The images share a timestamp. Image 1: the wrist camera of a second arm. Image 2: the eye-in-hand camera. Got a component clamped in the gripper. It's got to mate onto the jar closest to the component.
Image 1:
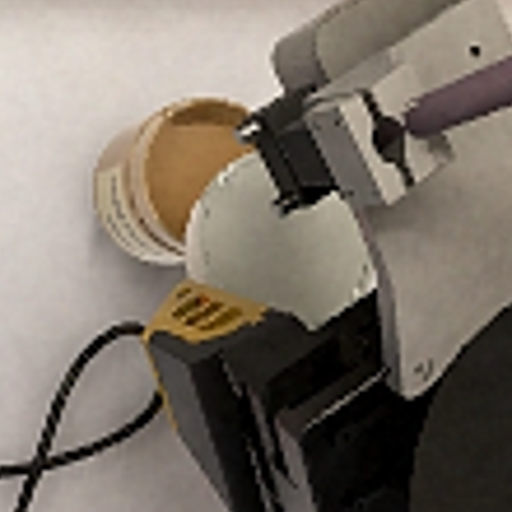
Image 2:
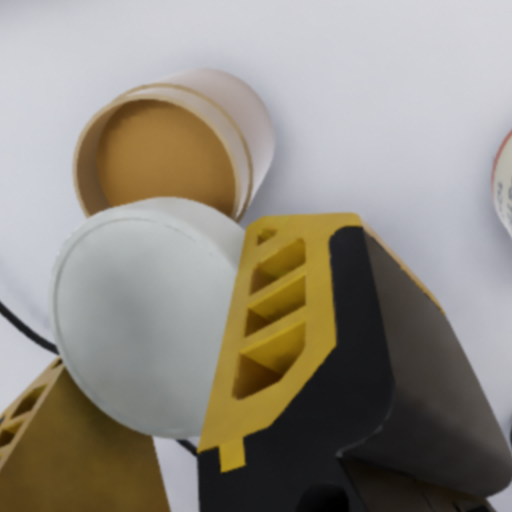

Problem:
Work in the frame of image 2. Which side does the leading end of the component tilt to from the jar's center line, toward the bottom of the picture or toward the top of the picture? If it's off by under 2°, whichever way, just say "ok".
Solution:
down
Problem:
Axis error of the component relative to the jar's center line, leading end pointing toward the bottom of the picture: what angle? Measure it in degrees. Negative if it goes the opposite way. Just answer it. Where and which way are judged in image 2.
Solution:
11
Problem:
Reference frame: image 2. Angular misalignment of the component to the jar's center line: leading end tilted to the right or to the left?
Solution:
right
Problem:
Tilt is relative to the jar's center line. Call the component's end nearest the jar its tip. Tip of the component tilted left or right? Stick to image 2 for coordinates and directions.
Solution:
Right
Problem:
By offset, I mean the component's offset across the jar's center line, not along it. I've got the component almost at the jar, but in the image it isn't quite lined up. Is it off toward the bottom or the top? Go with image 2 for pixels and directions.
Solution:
bottom
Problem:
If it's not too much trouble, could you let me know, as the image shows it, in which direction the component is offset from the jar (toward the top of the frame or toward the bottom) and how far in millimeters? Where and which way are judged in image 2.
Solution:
Toward the bottom of the frame, 22.5 mm
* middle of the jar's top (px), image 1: [214, 175]
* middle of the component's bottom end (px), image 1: [274, 253]
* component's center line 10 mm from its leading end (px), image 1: [283, 244]
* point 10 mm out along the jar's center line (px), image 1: [226, 171]
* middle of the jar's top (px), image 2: [151, 183]
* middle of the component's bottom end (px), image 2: [174, 310]
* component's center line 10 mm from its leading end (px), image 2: [153, 324]
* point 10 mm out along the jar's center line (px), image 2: [137, 196]
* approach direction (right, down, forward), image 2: [0.31, -0.35, 0.88]
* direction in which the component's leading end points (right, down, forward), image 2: [0.46, -0.15, 0.88]
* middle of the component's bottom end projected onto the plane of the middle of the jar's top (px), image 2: [201, 266]
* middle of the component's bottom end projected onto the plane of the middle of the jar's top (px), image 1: [244, 256]
